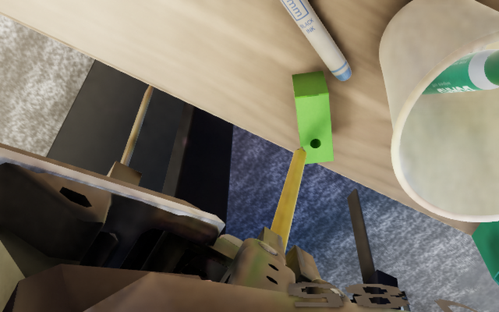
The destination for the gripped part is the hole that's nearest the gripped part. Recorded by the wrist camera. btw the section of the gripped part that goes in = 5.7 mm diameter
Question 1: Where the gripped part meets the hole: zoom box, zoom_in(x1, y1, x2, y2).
zoom_in(230, 130, 330, 230)
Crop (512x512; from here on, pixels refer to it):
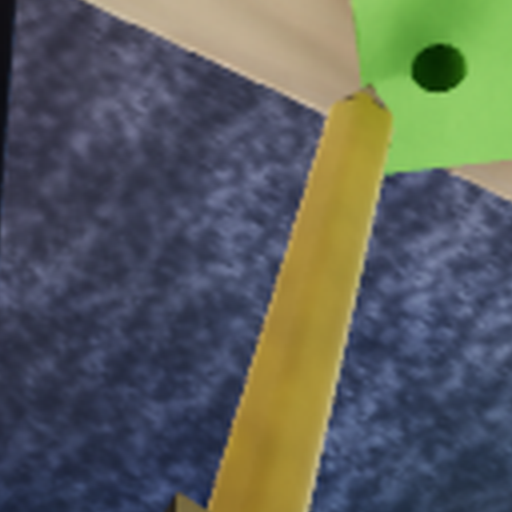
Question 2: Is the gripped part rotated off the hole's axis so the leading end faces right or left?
right
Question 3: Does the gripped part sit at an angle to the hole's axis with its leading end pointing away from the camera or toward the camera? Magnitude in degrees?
away, 16.7°
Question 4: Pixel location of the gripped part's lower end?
(370, 85)
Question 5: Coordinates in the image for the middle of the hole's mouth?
(439, 68)
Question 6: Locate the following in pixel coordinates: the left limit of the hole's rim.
(411, 72)
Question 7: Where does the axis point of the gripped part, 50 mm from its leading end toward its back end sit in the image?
(332, 228)
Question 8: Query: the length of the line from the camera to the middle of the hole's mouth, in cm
31.1 cm
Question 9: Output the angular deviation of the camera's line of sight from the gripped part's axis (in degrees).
16.2°
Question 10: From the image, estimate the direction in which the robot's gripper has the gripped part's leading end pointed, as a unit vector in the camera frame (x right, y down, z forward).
[0.16, -0.29, 0.94]
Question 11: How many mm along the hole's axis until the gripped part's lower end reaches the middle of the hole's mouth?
0.9 mm
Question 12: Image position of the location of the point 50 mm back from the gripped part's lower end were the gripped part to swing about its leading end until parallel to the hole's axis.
(407, 354)
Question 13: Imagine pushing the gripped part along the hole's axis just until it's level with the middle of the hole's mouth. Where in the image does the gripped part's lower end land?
(369, 81)
